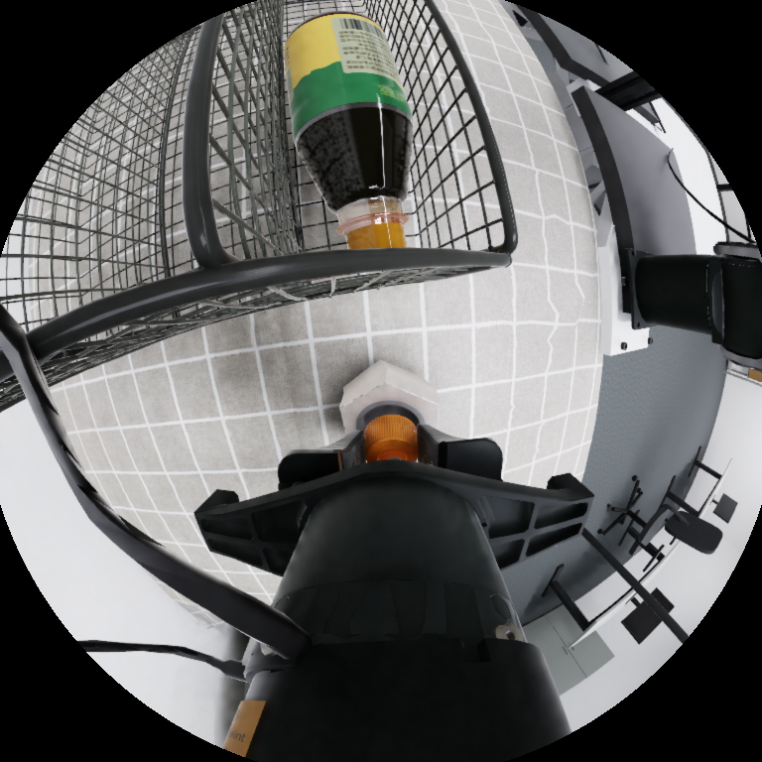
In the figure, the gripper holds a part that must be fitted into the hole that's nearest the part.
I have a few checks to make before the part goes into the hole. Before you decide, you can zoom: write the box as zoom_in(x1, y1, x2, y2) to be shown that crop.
zoom_in(330, 370, 450, 490)
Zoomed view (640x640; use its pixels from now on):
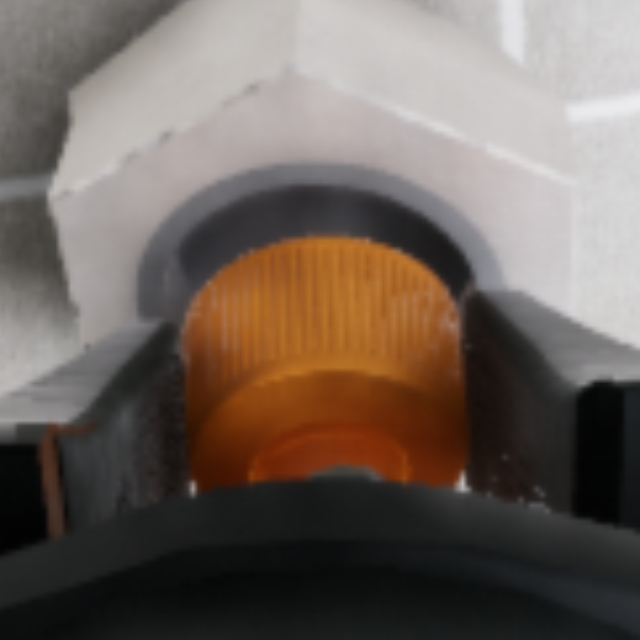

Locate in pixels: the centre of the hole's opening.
[320, 309]

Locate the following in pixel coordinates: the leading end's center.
[321, 341]

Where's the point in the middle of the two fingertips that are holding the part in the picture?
[327, 395]

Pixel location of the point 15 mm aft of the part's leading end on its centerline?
[328, 436]

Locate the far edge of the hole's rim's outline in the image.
[312, 417]

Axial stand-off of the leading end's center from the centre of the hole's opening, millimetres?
7.2 mm

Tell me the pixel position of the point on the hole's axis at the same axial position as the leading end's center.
[317, 352]

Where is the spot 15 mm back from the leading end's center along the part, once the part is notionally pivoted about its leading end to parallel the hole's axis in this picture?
[313, 438]

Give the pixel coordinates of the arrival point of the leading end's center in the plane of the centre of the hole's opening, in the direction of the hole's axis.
[324, 298]

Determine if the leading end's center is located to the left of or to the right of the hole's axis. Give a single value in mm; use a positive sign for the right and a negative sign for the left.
0.3

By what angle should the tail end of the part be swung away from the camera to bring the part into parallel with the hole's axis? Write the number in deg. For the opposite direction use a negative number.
1.6

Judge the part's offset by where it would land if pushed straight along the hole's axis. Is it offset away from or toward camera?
Toward

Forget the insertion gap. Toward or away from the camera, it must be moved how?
Away from the camera

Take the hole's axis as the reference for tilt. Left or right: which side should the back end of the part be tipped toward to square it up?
Left

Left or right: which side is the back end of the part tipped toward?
Right
